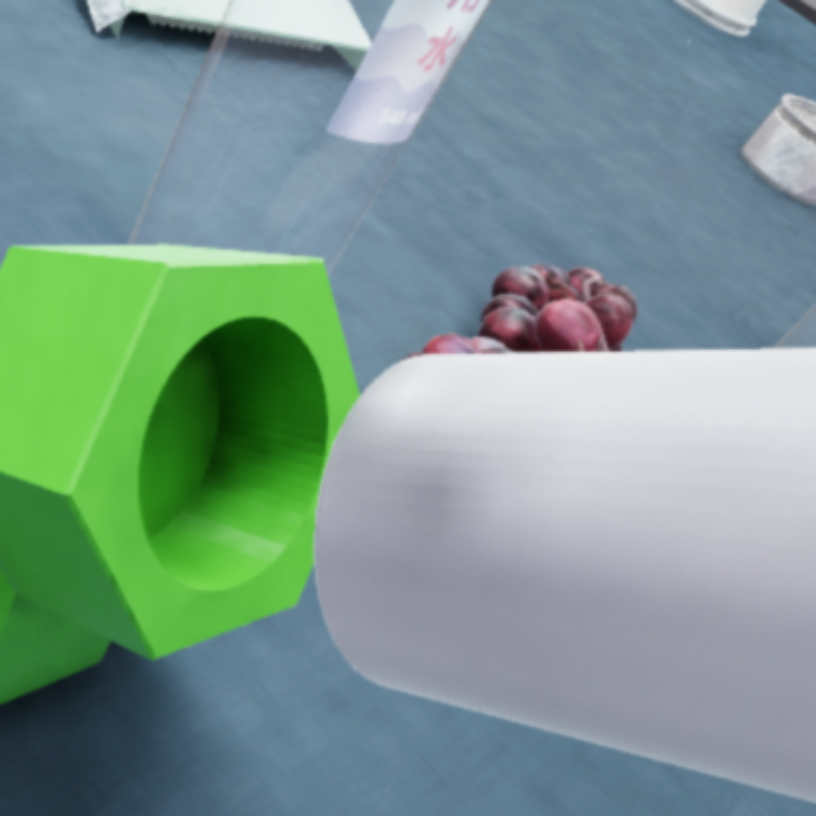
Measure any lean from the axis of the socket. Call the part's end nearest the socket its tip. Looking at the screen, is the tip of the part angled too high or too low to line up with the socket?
Too low

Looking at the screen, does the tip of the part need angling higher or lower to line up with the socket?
Higher

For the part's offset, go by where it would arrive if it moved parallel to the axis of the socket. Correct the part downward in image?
No

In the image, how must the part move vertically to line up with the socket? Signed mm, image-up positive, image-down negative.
+2.0 mm

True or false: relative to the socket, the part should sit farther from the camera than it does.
True

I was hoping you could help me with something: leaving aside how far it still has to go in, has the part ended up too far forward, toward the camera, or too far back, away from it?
forward

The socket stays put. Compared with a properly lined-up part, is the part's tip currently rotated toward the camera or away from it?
The tip is rotated 3.8° away from the camera.

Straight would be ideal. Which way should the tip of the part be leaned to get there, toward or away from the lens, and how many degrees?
Toward the lens, 3.8°

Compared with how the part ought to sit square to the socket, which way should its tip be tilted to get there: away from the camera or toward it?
Toward it
